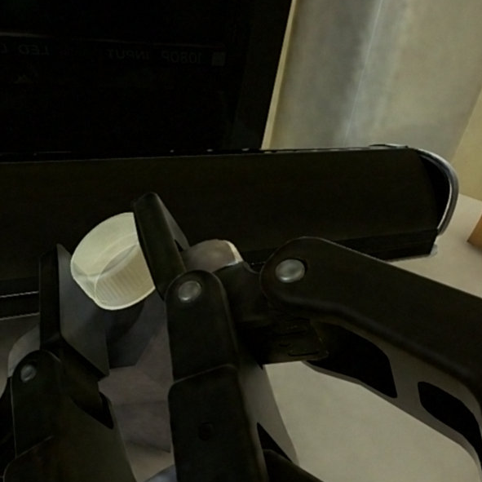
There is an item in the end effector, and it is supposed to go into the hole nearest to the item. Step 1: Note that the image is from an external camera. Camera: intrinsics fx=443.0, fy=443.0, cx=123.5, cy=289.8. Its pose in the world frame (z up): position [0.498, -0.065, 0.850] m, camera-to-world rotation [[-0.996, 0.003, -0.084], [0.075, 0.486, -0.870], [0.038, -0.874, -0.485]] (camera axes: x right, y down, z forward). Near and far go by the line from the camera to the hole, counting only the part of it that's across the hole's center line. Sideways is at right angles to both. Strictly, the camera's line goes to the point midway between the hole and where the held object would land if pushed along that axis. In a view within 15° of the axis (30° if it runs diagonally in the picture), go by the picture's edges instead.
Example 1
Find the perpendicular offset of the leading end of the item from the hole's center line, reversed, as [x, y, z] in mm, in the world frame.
[10.5, -0.2, -7.6]

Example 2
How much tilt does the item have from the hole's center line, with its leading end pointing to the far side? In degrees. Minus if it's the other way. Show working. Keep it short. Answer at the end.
Leading end at (130, 273)
10 mm back along its center line: (112, 251)
If it were straight, that would be at (113, 255)
The difference has a component of 3.8 px to the far side
At about 2.34 px/mm, that's 3.8 / 2.34 = 1.6 mm
Its tail end leans asin(1.6 / 10) = 9° that way, so its leading end points to the near side
So: -9

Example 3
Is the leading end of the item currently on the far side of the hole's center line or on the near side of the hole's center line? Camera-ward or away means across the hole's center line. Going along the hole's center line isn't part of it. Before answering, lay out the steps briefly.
Leading end at (130, 273), hole at (105, 304)
Gap along the axis ≈ 5.9 mm
Pushed straight in, it lands at (139, 283)
Its miss has a component of 10.1 px to the near side
Scale that way ≈ 2.31 px/mm
Offset = 10.1 / 2.31 = 4.4 mm
So: Near side

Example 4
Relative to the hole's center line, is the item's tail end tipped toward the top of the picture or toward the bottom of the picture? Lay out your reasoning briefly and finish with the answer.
Leading end at (130, 273)
10 mm back along its center line: (112, 251)
If it were straight, that would be at (113, 255)
The difference has a component of 2.5 px toward the top of the picture
At about 3.54 px/mm, that's 2.5 / 3.54 = 0.7 mm
Its tail end leans asin(0.7 / 10) = 4° that way, so its leading end points toward the bottom of the picture
So: Up
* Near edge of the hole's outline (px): (129, 330)
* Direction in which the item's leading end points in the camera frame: [0.52, 0.62, 0.59]
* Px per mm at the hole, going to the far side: 2.3
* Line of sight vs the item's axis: 55°
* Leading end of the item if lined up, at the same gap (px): (94, 295)
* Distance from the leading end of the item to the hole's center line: 12.9 mm
